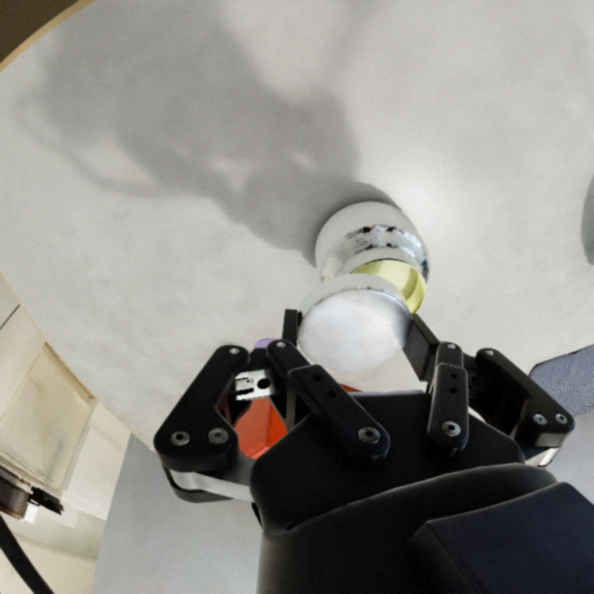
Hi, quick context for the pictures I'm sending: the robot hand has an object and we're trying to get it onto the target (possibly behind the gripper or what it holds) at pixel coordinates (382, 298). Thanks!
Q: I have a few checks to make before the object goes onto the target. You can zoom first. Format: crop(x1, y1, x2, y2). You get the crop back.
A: crop(280, 160, 520, 400)
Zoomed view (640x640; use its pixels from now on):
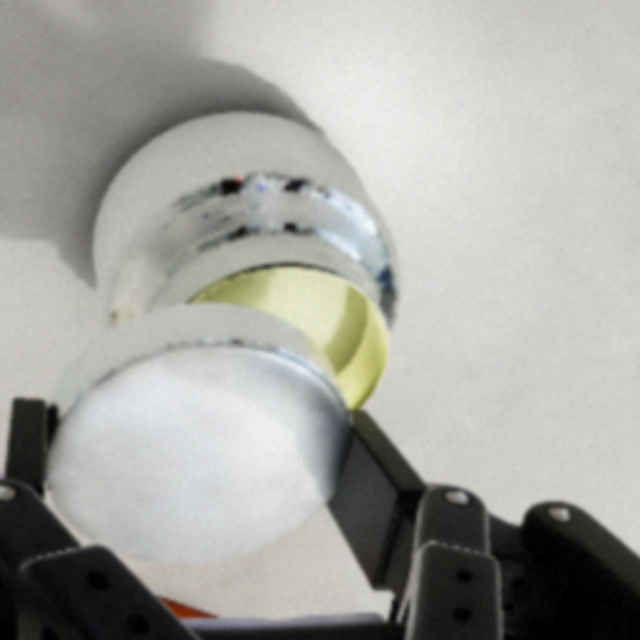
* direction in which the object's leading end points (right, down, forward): [0.02, -0.61, 0.79]
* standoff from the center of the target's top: 18.9 mm
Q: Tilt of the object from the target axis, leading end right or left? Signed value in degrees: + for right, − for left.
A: -1
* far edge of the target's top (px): (287, 452)
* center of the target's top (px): (273, 369)
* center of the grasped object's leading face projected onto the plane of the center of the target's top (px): (185, 371)
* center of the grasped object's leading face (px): (194, 427)
